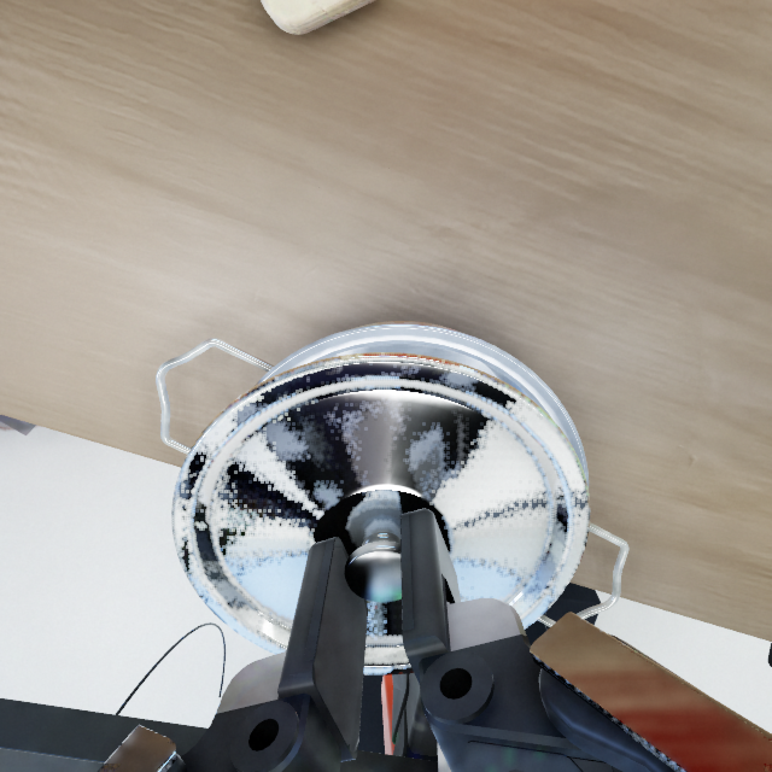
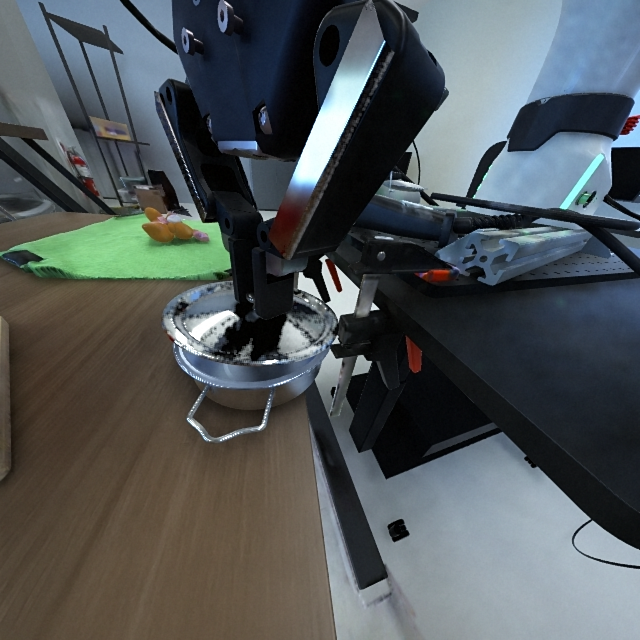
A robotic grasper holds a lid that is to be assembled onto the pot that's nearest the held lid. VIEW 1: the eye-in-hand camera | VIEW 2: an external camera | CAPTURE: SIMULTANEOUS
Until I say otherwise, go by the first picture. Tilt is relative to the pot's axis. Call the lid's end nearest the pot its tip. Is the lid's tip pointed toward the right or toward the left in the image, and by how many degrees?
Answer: Toward the left, 4°
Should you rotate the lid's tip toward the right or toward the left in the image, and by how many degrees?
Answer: Toward the right, 4°
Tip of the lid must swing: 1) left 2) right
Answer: 2
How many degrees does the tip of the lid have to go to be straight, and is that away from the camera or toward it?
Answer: 7°, away from the camera
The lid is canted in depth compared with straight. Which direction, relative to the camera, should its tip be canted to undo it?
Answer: Away from the camera
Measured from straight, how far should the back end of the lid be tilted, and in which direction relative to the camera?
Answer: 7°, toward the camera
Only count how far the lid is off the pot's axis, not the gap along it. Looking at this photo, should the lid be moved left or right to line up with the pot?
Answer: It should be moved right.
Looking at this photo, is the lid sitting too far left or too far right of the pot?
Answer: It's sitting too far left.
